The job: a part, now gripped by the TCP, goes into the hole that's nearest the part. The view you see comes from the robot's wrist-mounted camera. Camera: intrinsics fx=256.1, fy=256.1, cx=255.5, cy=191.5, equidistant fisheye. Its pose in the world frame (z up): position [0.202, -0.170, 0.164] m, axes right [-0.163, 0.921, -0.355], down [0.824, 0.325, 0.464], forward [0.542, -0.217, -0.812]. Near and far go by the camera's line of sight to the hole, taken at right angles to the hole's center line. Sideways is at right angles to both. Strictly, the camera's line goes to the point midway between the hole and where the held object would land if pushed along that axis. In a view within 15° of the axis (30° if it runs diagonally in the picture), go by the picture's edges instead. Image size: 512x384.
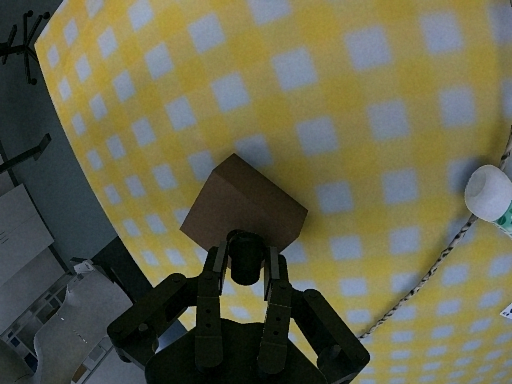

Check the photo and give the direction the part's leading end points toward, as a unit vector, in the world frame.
[0.04, -0.32, -0.95]
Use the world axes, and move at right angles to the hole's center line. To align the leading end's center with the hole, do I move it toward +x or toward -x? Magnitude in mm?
+x, 9.9 mm
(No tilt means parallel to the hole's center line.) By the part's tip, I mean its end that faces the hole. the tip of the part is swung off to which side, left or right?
left
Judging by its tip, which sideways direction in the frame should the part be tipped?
Right
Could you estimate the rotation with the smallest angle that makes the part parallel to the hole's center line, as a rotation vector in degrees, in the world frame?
[18, 2, 0]
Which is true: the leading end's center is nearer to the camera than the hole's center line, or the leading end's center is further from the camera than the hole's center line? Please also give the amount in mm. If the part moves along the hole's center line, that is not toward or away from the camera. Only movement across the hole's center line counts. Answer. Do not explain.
Nearer, 11.3 mm
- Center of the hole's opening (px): x=243, y=244
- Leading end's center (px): x=247, y=246
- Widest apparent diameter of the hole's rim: 38 px
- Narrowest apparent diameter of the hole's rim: 25 px
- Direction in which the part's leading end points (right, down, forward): [0.04, -0.51, 0.86]
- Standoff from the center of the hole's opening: 9.5 mm
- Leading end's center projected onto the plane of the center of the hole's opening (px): x=252, y=239
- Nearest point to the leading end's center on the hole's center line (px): x=238, y=251
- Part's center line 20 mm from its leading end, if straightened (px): x=237, y=262
